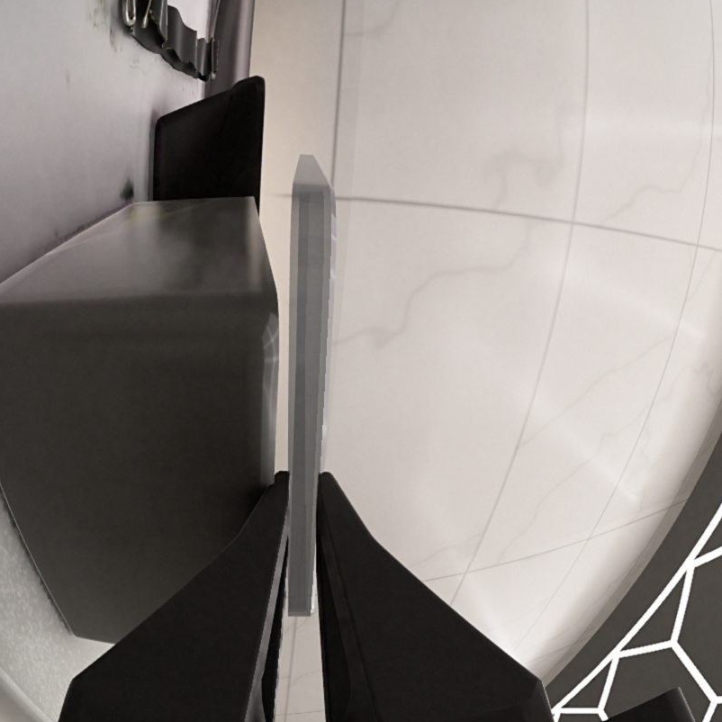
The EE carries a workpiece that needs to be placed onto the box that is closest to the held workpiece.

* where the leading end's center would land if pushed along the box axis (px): (255, 327)
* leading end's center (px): (294, 328)
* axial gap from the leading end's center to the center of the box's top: 17 mm

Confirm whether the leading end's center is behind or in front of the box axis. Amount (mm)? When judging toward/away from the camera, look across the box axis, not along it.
Unclear from this view: probably between 17 mm in front and 10 mm behind. I'd look again from closer, or from another side.
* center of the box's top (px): (254, 378)

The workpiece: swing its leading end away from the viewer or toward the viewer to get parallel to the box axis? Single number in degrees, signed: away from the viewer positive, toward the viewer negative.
-8

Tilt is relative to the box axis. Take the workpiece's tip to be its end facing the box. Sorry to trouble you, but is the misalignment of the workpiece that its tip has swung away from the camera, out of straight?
Yes

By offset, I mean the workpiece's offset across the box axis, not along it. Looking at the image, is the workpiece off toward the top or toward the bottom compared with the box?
It's off toward the top of the image.

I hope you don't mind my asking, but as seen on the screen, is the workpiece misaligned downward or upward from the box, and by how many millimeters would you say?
Upward, 22 mm
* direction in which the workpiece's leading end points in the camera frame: [-1.00, -0.02, -0.01]
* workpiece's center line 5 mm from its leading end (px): (306, 328)

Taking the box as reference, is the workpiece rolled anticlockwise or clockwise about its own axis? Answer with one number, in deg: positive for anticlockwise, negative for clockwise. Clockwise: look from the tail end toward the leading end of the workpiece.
1
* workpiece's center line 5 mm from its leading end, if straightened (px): (306, 328)
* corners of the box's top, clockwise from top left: (253, 193), (281, 308), (268, 669), (248, 396)

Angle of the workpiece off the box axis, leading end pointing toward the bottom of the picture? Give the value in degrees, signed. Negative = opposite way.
-1

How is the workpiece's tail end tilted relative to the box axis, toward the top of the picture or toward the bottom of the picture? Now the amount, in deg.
down, 1°
